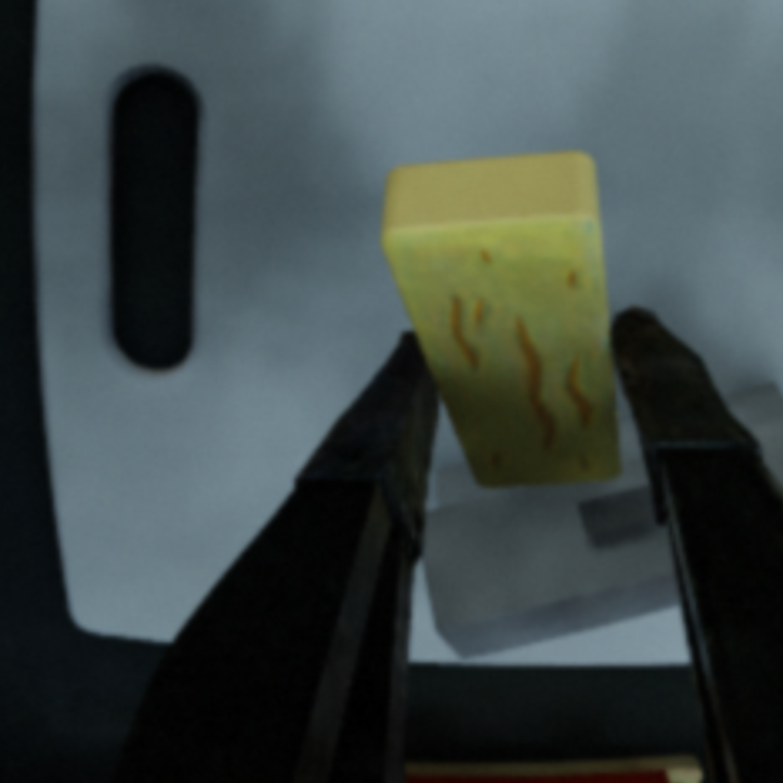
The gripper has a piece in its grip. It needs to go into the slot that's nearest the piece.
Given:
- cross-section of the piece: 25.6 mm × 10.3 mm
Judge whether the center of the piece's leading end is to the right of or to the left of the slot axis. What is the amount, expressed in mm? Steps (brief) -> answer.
Leading end at (548, 459), slot at (645, 510)
Gap along the axis ≈ 32.1 mm
Pushed straight in, it lands at (564, 519)
Its miss has a component of 81.4 px to the left
Scale that way ≈ 4.83 px/mm
Offset = 81.4 / 4.83 = 16.9 mm
Final answer: 16.9 mm left
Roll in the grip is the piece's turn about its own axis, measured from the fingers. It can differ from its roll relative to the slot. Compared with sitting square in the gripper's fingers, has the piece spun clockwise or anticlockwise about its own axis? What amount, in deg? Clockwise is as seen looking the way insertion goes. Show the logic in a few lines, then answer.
Across its leading end, its midline runs from (479, 463) to (618, 454)
Square in the fingers, that would run from (479, 463) to (618, 455)
So it's rolled about 1° anticlockwise
Final answer: 1° anticlockwise
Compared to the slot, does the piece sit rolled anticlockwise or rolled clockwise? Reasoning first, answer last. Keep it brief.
Across its leading end, its midline runs from (479, 463) to (618, 454)
Matched to the slot, that would run from (480, 476) to (616, 442)
So it's rolled about 11° clockwise
Final answer: Clockwise
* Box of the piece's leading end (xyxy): [479, 428, 620, 490]
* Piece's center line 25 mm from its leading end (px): (533, 395)
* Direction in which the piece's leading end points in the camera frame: [0.07, 0.60, 0.80]
